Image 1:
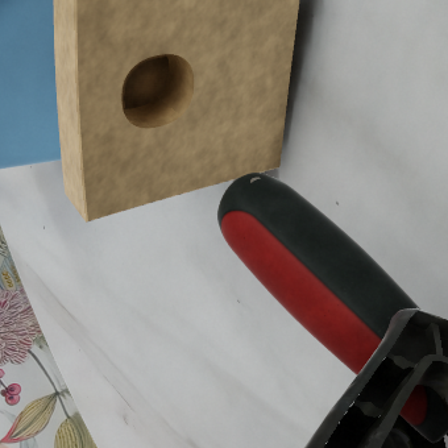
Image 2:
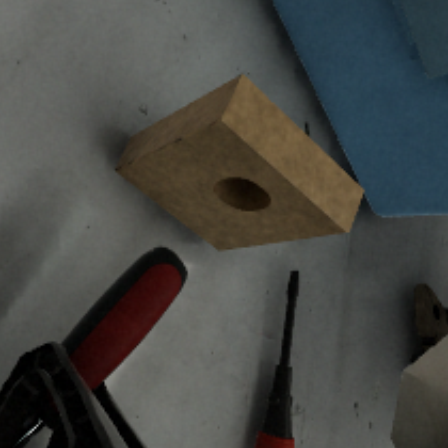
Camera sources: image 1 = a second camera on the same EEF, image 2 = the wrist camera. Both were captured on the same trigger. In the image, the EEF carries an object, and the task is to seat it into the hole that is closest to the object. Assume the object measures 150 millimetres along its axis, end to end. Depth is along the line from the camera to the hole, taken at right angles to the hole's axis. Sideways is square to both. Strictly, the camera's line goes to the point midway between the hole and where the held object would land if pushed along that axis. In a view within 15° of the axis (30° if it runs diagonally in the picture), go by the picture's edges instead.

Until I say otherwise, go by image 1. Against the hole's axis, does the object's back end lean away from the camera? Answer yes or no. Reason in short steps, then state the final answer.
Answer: Leading end at x=235, y=191
30 mm back along its center line: x=326, y=284
If it were straight, that would be at x=320, y=261
The difference has a component of 23.2 px away from the camera
At about 2.9 px/mm, that's 23.2 / 2.9 = 8.0 mm
Its back end leans asin(8.0 / 30) = 15° that way, so its leading end points towards the camera
Answer: yes

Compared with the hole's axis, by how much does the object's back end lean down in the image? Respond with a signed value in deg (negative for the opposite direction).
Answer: 6

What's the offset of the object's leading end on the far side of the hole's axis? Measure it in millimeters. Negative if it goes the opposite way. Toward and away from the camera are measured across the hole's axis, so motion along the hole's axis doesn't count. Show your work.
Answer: Image 1: leading end at x=235, y=191, hole at x=158, y=91
Image 2: leading end at x=174, y=257, hole at x=241, y=194
Let g be the gap along the axis, d the offset away from image 1's camera, and s the offset downward in image 1
s ≈ 7.2 mm
In image 1 it looks 26.7 mm out along the axis: 0.54 g + 0.84 d - 0.04 s = 26.7
In image 2 it looks 26.2 mm out along the axis: 0.86 g + 0.1 d - 0.5 s = 26.2
Solving: g = 33.4 mm, d = 10.6 mm
Answer: 10.6
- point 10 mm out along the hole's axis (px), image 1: x=176, y=105
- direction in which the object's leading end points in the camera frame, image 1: [-0.69, -0.66, 0.29]
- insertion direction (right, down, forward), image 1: [-0.68, -0.51, 0.53]
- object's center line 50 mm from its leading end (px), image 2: x=72, y=368
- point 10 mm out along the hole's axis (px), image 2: x=231, y=218
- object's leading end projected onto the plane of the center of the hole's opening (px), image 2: x=211, y=176
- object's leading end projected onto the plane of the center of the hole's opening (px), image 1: x=167, y=135

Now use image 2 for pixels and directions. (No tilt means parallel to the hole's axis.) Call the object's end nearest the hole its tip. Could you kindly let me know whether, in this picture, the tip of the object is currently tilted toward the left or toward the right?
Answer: The tip is tilted toward the right.
